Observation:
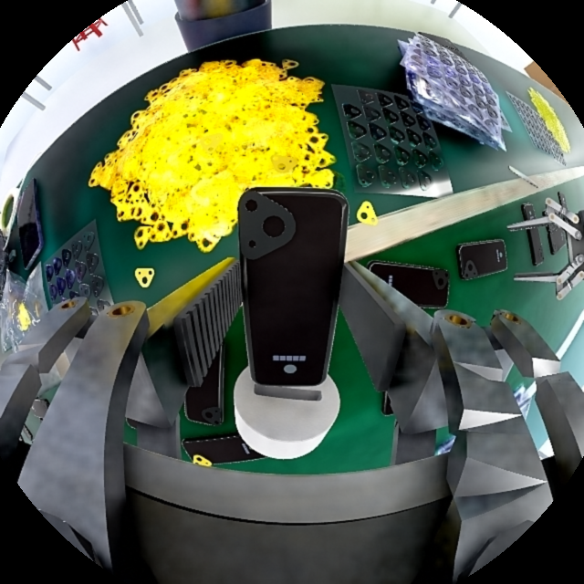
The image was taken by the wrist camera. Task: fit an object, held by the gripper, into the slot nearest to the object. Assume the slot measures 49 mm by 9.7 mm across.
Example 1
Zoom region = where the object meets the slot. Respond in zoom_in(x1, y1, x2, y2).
zoom_in(140, 100, 480, 440)
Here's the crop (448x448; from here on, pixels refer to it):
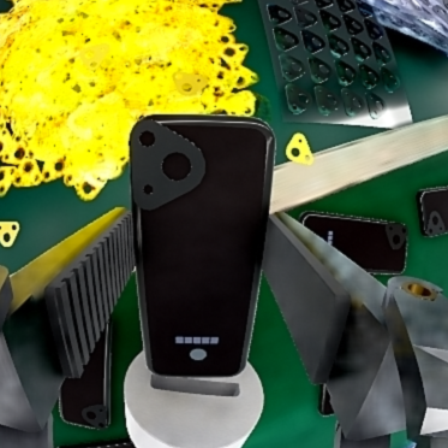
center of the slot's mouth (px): (195, 386)
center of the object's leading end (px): (195, 373)
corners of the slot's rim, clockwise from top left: (151, 374), (239, 383), (240, 397), (149, 388)
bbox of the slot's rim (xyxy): [149, 374, 240, 397]
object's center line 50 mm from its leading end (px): (198, 289)
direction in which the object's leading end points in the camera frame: [-0.03, 0.89, 0.45]
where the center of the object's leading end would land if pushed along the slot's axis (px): (191, 393)
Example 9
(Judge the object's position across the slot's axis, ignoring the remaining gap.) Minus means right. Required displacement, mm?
-1.4 mm
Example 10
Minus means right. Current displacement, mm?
1.4 mm
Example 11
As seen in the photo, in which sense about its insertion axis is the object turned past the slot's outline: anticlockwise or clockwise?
anticlockwise
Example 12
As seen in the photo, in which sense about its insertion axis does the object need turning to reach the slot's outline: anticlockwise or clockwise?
clockwise
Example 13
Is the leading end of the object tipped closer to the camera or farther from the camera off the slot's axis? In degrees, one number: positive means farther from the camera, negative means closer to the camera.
-3
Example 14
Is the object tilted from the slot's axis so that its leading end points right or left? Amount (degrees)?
right, 8°
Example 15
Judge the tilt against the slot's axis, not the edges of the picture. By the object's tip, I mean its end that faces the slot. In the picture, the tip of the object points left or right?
right
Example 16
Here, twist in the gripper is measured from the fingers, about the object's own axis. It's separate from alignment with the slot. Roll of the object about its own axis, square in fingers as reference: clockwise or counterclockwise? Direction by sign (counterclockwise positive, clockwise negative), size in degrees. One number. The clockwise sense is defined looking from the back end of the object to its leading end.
+1
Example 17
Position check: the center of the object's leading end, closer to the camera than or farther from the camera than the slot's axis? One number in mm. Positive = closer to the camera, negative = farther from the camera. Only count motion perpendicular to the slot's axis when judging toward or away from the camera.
+5.0
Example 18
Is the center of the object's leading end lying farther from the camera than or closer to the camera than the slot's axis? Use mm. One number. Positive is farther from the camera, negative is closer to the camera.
-5.0
